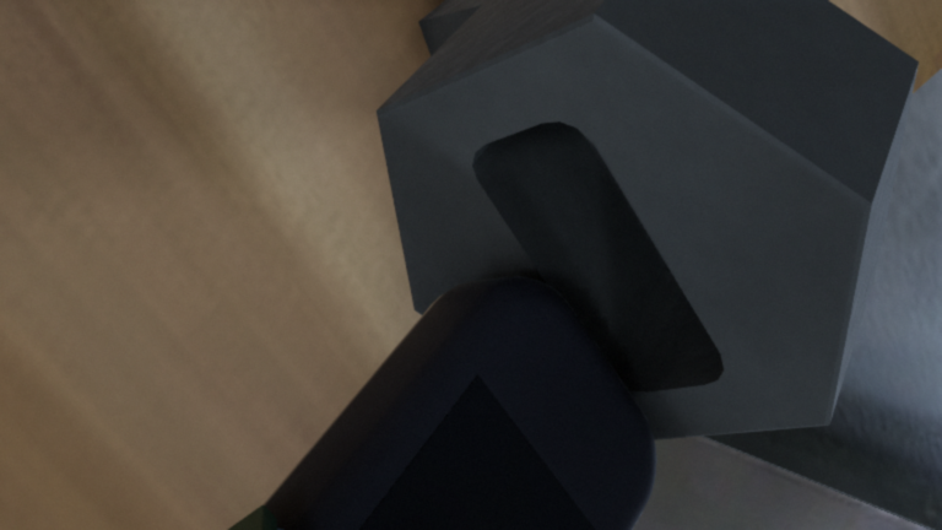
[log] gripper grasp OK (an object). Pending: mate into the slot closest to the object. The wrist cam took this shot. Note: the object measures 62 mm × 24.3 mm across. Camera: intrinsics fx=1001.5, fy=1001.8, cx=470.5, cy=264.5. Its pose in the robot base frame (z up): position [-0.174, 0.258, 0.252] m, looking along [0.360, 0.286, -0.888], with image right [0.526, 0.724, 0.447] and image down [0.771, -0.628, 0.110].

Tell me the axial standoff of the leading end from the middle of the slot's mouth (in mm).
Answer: 3.7
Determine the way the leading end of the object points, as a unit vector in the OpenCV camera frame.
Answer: [0.54, -0.65, 0.53]
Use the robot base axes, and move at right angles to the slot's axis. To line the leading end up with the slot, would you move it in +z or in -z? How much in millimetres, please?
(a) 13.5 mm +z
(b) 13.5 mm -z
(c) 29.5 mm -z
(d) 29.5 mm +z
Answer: a
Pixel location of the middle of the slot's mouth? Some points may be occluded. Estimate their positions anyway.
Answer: (599, 268)
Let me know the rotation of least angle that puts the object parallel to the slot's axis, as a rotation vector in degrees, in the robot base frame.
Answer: [-9, -1, -1]
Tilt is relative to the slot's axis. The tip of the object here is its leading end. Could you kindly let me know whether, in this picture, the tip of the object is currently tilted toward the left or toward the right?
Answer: The tip is tilted toward the right.
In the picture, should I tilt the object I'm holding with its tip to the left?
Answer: Yes
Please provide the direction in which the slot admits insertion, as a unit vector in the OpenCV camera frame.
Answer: [0.45, -0.61, 0.65]
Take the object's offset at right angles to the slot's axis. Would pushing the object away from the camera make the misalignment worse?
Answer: Yes
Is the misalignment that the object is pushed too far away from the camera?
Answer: Yes
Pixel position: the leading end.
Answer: (576, 356)
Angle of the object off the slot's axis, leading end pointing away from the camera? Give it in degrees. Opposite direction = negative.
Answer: -8
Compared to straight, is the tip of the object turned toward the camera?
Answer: Yes
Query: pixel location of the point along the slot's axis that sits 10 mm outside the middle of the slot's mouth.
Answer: (581, 300)
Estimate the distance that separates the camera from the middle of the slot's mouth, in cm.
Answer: 20.3 cm
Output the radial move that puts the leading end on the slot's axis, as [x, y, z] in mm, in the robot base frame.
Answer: [-18.0, 6.7, 13.5]
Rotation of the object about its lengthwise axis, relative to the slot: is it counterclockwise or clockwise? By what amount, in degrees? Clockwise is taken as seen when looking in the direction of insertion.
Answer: 0 deg
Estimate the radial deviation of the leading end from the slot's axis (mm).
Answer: 23.5
